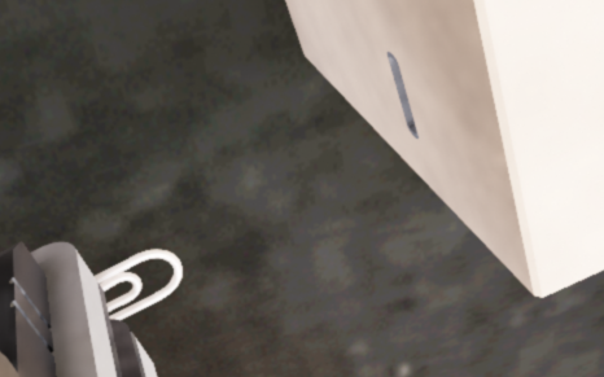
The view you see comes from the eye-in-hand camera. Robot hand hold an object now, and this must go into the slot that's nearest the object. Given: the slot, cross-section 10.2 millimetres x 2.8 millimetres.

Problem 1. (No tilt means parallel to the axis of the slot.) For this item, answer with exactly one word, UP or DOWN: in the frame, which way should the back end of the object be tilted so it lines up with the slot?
UP
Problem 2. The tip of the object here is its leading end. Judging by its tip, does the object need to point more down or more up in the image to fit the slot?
down
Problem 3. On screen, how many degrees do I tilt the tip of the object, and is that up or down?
2°, down
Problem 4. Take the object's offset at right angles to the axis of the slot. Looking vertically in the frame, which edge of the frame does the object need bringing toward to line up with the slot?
The top edge
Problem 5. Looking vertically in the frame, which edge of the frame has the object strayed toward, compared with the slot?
The bottom edge
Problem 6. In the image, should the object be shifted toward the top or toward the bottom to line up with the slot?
Toward the top
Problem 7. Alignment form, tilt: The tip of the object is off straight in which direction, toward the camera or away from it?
The tip is off straight by 2° away from the camera.
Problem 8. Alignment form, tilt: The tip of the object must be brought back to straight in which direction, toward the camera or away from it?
The tip must be brought back 2° toward the camera.
